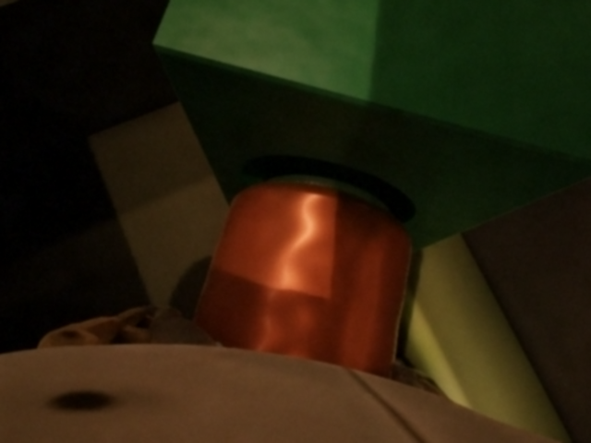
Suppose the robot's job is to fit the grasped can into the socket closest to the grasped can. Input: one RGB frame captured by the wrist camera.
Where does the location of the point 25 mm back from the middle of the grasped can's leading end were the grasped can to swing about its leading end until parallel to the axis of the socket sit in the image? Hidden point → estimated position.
(307, 271)

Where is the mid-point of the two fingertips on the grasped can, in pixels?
(278, 356)

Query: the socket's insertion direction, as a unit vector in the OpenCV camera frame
[0.26, -0.94, 0.23]

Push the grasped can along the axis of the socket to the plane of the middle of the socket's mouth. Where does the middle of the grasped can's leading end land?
(327, 194)

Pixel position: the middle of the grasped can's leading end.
(324, 205)

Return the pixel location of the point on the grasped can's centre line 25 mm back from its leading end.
(308, 270)

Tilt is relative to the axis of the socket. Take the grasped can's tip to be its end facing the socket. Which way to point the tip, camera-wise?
Toward the camera.

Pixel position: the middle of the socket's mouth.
(325, 196)

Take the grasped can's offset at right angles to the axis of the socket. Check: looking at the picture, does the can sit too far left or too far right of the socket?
Too far right

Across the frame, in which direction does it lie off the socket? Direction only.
right

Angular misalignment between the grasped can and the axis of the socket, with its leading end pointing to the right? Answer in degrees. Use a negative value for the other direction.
-1

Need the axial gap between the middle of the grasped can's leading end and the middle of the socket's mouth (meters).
0.0044

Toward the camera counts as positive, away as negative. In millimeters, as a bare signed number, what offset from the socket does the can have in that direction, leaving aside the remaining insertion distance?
3.0

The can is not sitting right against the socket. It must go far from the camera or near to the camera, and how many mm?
Far from the camera, by 3.0 mm.
